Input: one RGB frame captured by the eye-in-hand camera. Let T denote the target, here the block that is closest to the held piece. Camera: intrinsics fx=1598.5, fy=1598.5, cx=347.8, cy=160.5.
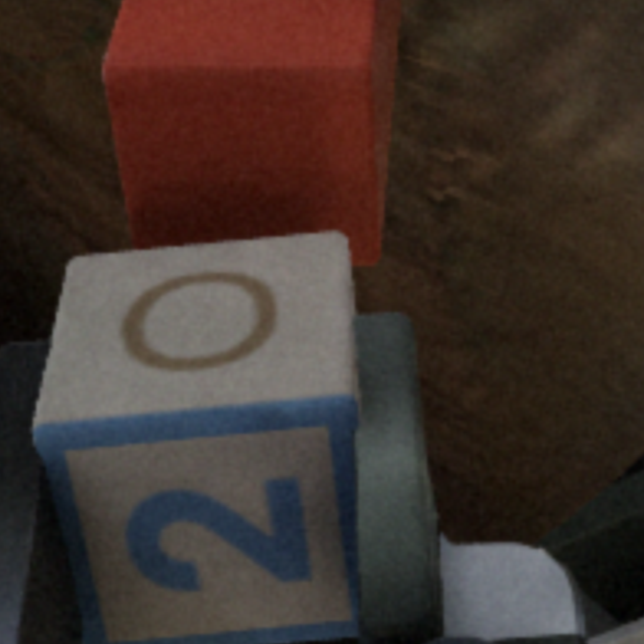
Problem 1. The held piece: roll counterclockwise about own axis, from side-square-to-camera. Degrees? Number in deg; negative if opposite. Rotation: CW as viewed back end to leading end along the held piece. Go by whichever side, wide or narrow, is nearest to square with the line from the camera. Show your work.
Across its leading end, its midline runs from (90, 366) to (359, 340)
Square to the camera, that would run from (88, 347) to (359, 359)
So it's rolled about 10° counterclockwise
Answer: 10
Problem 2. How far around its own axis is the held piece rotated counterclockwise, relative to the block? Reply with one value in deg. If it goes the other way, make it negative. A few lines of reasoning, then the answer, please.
Across its leading end, its midline runs from (90, 366) to (359, 340)
Matched to the block, that would run from (89, 360) to (359, 346)
So it's rolled about 3° counterclockwise
Answer: 3
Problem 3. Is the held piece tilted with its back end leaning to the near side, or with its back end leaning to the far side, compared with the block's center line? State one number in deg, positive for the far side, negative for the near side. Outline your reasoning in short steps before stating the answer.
Leading end at (224, 353)
30 mm back along its center line: (214, 535)
If it were straight, that would be at (185, 574)
The difference has a component of 37.3 px to the near side
At about 6.24 px/mm, that's 37.3 / 6.24 = 6.0 mm
Its back end leans asin(6.0 / 30) = 12° that way, so its leading end points to the far side
Answer: -12
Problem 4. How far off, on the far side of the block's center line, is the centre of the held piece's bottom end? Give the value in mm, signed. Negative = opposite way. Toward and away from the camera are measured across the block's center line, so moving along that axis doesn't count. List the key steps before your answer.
Leading end at (224, 353), block at (245, 172)
Gap along the axis ≈ 13.0 mm
Pushed straight on, it lands at (238, 274)
Its miss has a component of 101.5 px to the far side
Scale that way ≈ 6.38 px/mm
Offset = 101.5 / 6.38 = 15.9 mm
Answer: 15.9
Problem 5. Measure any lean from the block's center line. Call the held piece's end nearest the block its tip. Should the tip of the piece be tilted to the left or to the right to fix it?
The tip should be tilted to the right.
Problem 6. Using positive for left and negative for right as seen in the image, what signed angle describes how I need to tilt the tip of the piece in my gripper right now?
-4°
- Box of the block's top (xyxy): [97, 64, 380, 270]
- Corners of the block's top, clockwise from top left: (97, 64), (371, 65), (380, 270), (132, 267)
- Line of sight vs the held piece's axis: 36 deg
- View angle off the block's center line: 40 deg
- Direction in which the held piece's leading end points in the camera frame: [-0.04, -0.48, 0.88]
